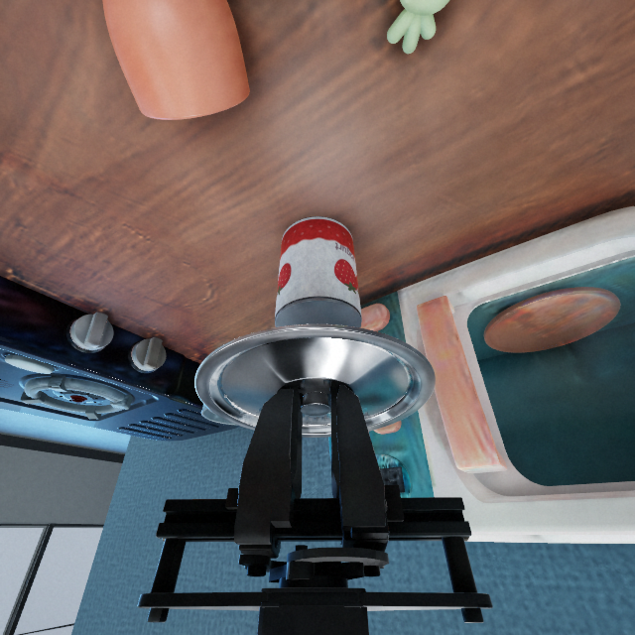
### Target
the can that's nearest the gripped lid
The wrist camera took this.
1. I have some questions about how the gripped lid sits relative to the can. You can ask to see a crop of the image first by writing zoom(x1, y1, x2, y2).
zoom(130, 160, 470, 500)
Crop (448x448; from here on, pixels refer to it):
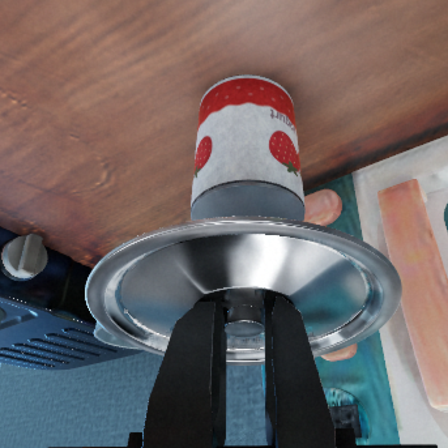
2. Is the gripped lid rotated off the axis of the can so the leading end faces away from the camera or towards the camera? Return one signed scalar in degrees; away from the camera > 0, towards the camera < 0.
+6
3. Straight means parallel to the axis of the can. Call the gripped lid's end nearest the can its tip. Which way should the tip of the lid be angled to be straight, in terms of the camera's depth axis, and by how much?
Toward the camera, 6°
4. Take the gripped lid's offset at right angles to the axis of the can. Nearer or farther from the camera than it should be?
nearer
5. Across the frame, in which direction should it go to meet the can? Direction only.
right
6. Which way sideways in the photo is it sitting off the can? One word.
left
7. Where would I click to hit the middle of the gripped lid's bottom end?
[244, 302]
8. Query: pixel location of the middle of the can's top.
[248, 219]
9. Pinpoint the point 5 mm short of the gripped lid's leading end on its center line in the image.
[244, 316]
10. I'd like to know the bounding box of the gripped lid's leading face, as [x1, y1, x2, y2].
[112, 225, 375, 350]
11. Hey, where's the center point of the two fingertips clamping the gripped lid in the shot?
[244, 319]
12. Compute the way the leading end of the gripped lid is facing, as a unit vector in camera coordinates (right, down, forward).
[-0.01, -0.77, 0.63]
